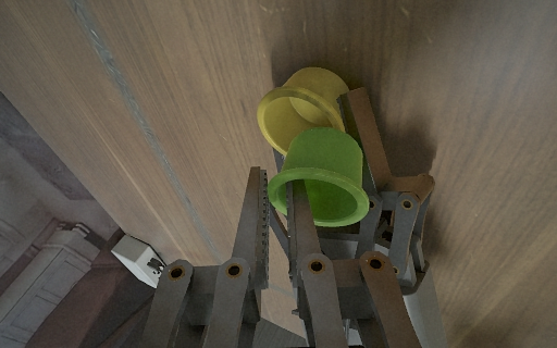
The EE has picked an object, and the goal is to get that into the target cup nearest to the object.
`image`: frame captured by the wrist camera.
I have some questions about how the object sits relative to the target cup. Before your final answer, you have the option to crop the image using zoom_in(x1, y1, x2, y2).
zoom_in(230, 40, 490, 300)
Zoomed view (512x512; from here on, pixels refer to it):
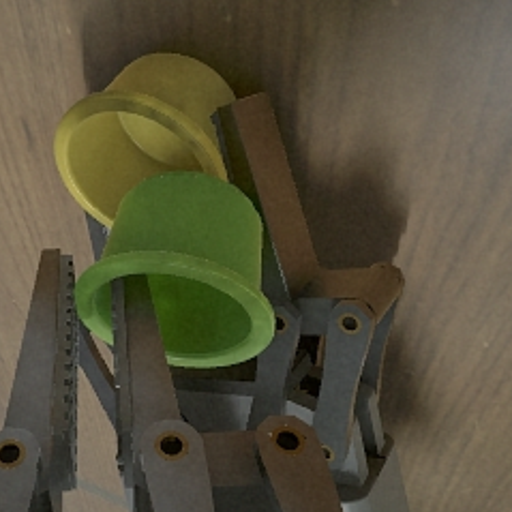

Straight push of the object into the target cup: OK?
Not yet. Tilt the object's rear end 14° to the left, pivoting on its leading end. Shift the object 19.1 mm to the left and 6.0 mm away from the viewer. Then push it straight in.
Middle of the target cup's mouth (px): (134,178)
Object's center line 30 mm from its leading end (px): (172,306)
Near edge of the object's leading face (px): (217,176)
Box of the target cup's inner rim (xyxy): [66, 112, 208, 234]
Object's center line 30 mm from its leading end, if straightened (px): (147,294)
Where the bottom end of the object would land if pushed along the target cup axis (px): (198,199)
